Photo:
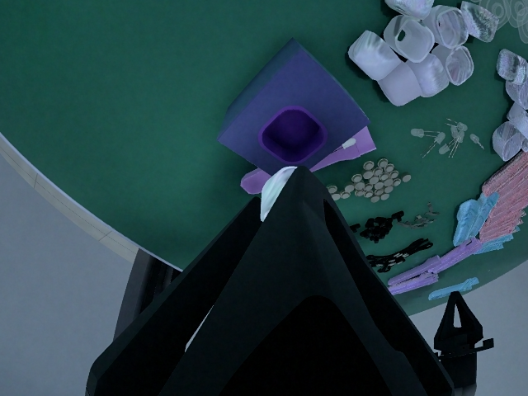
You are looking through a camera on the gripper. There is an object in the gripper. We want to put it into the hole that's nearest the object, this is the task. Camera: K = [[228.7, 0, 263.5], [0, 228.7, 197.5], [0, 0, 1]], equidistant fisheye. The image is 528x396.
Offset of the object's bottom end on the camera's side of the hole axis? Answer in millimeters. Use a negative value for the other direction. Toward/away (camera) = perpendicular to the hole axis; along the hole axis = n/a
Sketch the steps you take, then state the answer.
Leading end at [290, 183], hole at [293, 137]
Gap along the axis ≈ 17.5 mm
Pushed straight in, it lands at [287, 156]
Its miss has a component of 18.8 px farther from the camera
Scale that way ≈ 1.89 px/mm
Offset = 18.8 / 1.89 = 9.9 mm
Final answer: -9.9
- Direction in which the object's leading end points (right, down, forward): [0.01, -0.73, 0.68]
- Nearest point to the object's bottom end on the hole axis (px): [296, 163]
